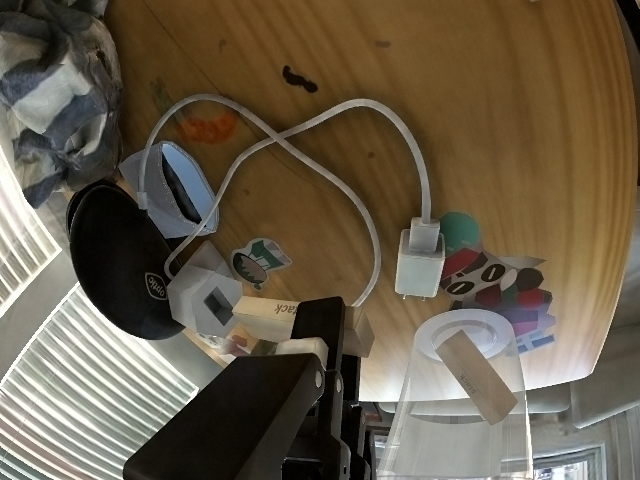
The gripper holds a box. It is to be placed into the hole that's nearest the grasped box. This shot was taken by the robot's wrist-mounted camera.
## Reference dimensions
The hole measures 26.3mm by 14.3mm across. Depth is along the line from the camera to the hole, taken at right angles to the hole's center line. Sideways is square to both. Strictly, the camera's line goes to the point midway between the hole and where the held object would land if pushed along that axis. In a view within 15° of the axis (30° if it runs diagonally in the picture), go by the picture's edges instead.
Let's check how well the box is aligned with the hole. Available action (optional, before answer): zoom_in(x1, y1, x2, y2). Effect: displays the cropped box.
zoom_in(140, 210, 360, 430)
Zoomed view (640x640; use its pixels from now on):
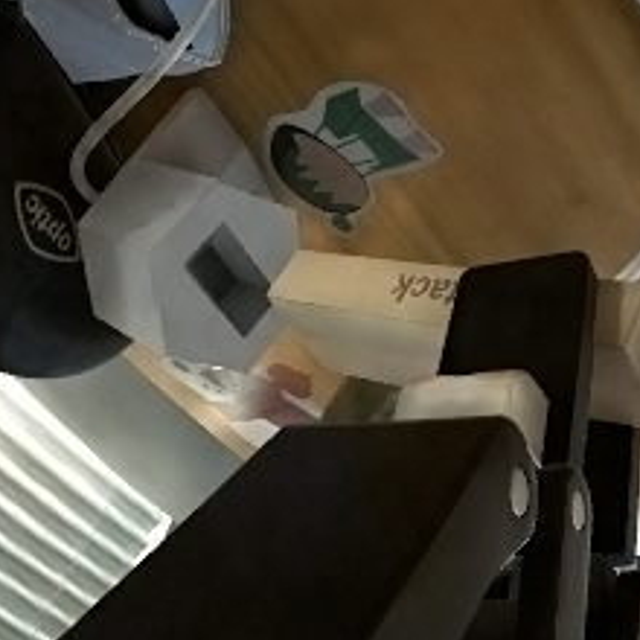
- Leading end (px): (311, 311)
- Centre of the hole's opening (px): (233, 281)
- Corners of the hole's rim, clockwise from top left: (223, 220), (280, 295), (244, 339), (183, 265)
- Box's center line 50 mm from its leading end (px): (520, 344)
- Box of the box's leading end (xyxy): [264, 248, 354, 370]
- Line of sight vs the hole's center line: 37 deg
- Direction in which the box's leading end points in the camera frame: [-0.86, 0.04, 0.52]
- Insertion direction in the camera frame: [-0.80, -0.06, 0.59]
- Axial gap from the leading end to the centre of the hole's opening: 3.1 cm
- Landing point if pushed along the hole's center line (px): (227, 278)
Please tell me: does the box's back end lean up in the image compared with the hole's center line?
Yes
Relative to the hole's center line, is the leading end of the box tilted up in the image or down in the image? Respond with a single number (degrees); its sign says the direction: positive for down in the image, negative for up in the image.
+7
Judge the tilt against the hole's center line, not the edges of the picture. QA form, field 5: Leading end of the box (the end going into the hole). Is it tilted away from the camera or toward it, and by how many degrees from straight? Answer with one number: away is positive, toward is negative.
-2°
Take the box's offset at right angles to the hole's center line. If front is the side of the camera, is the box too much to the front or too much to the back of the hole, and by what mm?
Too much to the front, 2 mm.
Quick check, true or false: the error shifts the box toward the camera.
True
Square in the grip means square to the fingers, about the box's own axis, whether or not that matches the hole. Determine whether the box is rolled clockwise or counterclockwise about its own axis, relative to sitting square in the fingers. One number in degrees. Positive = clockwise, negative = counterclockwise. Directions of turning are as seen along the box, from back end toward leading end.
+1
